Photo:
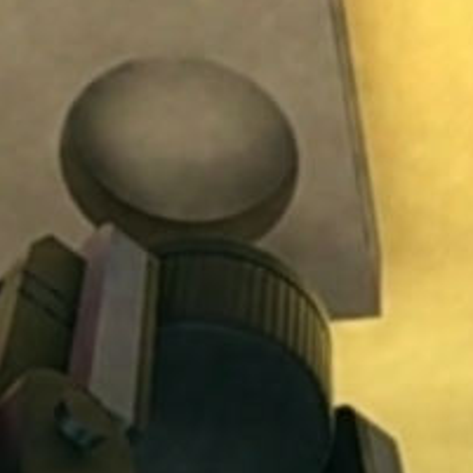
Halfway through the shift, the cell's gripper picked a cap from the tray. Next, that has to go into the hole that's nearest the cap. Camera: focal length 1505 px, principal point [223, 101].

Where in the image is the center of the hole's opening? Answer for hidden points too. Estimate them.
[178, 161]
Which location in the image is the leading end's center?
[205, 342]
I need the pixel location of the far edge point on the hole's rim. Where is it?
[160, 259]
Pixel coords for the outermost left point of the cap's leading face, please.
[81, 321]
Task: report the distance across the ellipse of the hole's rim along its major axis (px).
241 px
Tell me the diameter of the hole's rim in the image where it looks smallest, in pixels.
204 px
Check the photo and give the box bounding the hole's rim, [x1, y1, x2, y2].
[59, 54, 298, 261]
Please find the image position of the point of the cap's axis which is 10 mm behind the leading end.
[200, 394]
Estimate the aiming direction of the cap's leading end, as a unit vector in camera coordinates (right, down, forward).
[0.05, -0.44, 0.90]
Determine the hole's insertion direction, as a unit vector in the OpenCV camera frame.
[0.09, -0.48, 0.87]
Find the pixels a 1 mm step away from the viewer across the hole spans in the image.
6.4
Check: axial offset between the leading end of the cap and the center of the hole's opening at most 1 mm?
No
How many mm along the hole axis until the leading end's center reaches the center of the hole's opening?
28.7 mm
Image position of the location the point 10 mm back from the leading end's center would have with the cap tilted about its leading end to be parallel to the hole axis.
[197, 397]
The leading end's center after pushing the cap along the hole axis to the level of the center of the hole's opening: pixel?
[227, 211]
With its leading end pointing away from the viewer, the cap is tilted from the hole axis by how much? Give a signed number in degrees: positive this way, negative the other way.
3
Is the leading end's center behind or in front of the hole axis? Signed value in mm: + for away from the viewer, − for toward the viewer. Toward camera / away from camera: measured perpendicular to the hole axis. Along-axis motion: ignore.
6.4
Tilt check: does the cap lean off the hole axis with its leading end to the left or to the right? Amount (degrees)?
Left, 2°
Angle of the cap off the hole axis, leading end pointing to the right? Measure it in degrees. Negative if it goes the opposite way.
-2
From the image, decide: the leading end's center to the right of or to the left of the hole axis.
Right
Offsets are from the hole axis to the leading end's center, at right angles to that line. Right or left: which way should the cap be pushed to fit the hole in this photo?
It should be pushed to the left.
